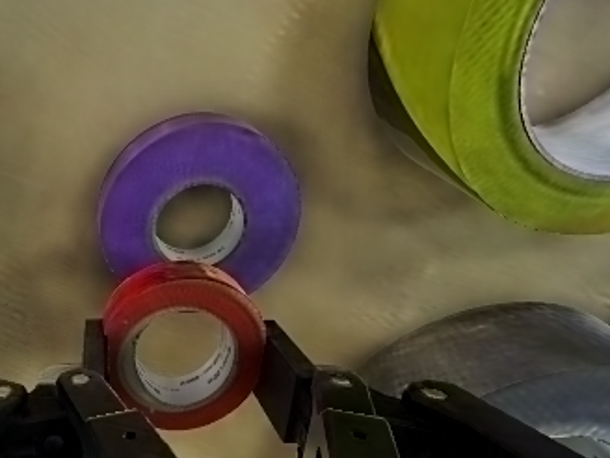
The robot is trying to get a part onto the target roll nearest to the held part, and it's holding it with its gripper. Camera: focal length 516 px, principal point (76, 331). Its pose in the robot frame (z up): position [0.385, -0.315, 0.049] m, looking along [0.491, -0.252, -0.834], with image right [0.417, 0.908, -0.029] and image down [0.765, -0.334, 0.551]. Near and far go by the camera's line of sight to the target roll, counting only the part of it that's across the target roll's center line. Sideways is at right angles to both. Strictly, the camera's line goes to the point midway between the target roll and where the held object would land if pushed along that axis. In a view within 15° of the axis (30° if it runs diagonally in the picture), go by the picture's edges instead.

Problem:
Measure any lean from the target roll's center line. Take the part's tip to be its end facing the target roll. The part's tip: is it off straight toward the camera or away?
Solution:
Away, by 7.0°.
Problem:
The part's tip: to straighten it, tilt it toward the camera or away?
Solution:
Toward, by 7.0°.
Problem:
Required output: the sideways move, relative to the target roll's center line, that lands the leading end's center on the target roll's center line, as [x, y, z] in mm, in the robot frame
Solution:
[-14.7, 20.0, 0.0]
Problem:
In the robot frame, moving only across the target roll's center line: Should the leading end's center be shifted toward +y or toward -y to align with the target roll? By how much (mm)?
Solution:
+y, 20.0 mm
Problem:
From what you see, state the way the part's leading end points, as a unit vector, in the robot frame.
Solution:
[0.12, -0.06, -0.99]
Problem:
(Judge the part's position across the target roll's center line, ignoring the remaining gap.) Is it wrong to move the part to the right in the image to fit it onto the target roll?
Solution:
No
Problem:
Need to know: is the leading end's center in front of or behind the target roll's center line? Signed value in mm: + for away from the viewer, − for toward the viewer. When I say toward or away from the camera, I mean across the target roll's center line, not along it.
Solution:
15.6
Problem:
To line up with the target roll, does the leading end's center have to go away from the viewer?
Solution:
no
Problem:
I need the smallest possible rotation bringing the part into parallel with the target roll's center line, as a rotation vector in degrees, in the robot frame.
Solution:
[4, 7, 0]
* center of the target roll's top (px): (200, 228)
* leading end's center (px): (175, 335)
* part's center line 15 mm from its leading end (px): (182, 357)
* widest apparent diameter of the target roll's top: 209 px
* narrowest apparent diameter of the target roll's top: 181 px
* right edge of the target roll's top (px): (302, 192)
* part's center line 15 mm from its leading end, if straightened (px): (181, 362)
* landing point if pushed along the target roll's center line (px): (162, 280)
